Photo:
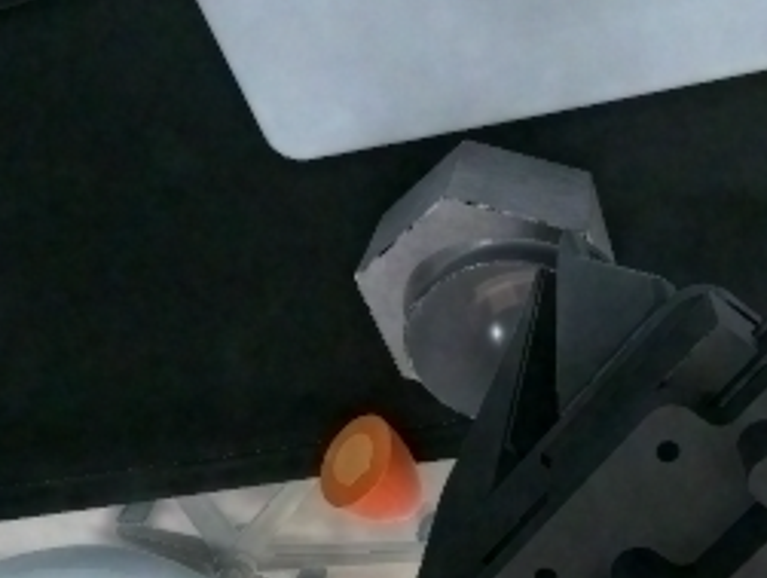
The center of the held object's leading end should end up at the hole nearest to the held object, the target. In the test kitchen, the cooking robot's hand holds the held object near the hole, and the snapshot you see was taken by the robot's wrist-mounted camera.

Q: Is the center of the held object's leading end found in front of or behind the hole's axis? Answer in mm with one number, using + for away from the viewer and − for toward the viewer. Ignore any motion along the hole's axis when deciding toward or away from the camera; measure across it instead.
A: -19.4
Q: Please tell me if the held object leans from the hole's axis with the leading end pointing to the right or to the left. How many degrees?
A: Right, 0.1°
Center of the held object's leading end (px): [527, 278]
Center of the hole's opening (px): [489, 310]
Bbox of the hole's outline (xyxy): [402, 240, 576, 373]
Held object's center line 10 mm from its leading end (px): [524, 304]
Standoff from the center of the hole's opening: 7.8 mm
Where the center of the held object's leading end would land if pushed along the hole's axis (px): [530, 260]
